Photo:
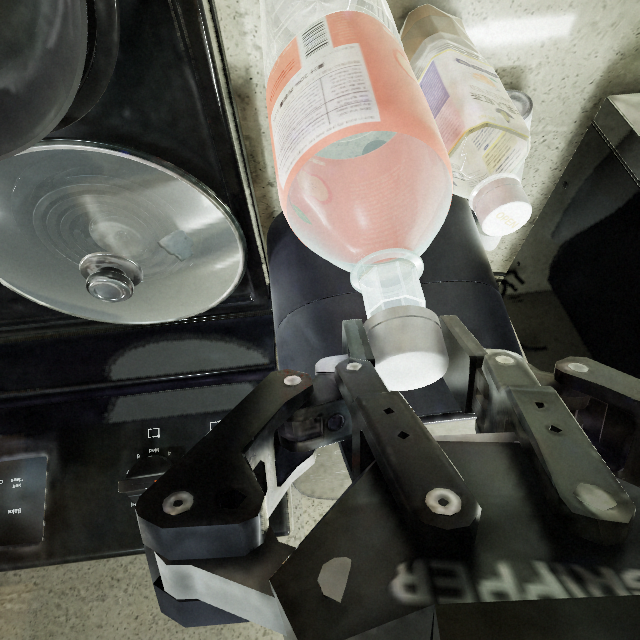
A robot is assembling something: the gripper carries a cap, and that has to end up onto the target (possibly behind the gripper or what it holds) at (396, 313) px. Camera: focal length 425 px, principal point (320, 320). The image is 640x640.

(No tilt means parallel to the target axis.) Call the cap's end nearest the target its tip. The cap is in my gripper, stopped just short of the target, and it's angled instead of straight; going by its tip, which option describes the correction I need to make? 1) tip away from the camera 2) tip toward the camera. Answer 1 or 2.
2

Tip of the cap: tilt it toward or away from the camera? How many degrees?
Toward, 5.8°

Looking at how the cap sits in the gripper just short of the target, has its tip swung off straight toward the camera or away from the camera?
Its tip has swung 5.8° away from the camera.

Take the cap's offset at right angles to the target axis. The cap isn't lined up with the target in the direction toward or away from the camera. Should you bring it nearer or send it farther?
Farther

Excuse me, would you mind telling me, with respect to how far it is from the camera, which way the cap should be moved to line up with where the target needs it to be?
Farther from the camera
